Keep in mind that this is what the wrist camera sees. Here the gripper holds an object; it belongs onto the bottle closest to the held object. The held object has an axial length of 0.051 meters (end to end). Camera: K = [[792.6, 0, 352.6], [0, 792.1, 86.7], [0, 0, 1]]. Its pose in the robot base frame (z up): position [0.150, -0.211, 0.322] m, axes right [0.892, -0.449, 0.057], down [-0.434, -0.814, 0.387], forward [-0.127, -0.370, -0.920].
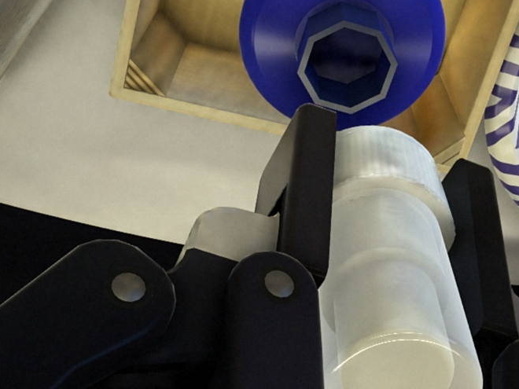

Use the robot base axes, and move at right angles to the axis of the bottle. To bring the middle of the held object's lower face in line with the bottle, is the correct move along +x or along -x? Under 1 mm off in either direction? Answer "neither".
+x

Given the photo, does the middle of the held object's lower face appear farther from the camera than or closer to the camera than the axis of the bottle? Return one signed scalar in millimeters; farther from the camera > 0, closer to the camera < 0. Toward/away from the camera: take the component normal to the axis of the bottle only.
12

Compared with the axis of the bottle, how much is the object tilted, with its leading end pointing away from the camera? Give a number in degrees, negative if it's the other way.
-1

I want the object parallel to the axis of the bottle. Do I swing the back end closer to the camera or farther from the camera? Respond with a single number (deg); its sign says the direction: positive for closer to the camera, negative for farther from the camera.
1

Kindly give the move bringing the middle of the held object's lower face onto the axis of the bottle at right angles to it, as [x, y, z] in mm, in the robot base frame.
[3.5, 11.3, 0.0]

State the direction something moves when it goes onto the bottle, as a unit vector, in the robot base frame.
[0.00, 0.00, -1.00]

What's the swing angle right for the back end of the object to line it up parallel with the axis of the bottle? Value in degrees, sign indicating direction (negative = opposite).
-1

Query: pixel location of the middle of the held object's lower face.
(366, 191)

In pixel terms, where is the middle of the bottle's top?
(347, 68)

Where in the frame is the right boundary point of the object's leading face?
(440, 180)

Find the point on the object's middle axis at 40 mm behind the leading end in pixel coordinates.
(391, 338)

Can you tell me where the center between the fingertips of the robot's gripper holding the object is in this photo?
(376, 172)

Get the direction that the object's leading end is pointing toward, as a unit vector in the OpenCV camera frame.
[-0.07, -0.40, 0.91]

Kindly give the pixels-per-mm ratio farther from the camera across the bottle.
4.2

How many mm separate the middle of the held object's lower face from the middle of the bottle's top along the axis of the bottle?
33 mm

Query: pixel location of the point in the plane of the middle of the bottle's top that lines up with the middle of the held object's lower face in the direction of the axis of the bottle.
(356, 116)

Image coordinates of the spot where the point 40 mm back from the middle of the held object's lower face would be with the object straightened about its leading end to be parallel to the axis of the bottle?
(387, 334)

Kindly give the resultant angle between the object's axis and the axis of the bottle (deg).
1 degree
